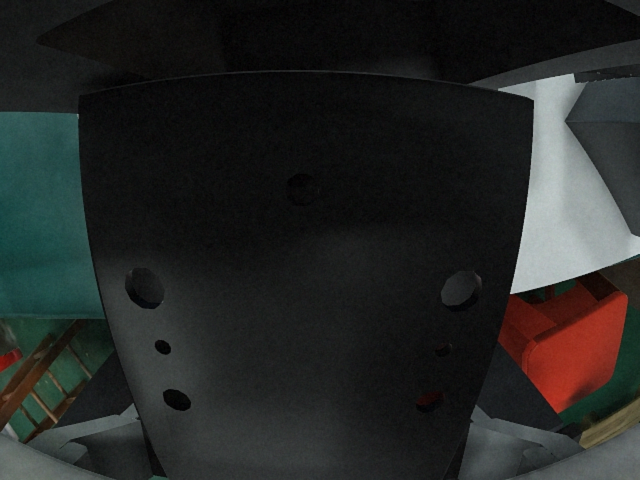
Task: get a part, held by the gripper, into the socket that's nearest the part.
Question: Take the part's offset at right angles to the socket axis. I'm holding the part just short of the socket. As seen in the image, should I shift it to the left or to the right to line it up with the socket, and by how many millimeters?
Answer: To the right, 11 mm
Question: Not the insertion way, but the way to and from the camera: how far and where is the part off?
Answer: 14 mm too far from the camera
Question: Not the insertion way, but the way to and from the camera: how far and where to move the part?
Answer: 14 mm closer to the camera
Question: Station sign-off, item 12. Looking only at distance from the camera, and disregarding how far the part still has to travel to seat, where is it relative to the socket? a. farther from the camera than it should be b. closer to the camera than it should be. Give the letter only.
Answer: a
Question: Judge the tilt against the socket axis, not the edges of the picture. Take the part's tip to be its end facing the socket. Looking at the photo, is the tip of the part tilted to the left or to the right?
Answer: To the right.
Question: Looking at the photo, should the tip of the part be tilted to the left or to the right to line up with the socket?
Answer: To the left.
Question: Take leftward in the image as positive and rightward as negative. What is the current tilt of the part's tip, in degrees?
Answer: -7°
